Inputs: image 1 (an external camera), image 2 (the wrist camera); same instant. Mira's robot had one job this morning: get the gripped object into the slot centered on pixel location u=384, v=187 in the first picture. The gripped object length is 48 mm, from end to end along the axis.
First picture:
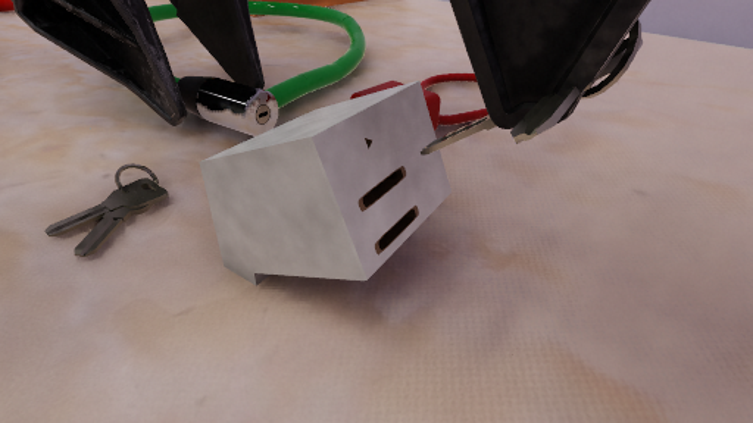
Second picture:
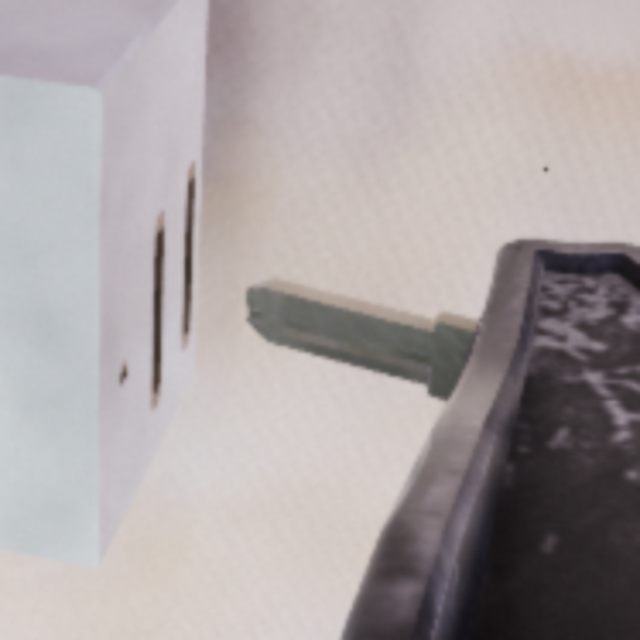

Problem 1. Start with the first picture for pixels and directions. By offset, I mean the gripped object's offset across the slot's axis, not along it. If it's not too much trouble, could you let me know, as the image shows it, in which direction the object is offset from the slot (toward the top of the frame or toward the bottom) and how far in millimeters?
Toward the top of the frame, 7.3 mm
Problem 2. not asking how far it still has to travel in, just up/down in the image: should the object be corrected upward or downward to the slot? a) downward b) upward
a
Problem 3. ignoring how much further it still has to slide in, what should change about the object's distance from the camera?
make it closer
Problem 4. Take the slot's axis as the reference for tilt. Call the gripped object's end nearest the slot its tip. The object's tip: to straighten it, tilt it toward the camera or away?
Toward, by 4°.
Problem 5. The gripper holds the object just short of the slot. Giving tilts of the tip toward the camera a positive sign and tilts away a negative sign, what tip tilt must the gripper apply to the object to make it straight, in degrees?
+4°
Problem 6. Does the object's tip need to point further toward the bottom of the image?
No
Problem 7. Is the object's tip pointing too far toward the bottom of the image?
Yes
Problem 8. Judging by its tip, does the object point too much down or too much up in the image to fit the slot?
down
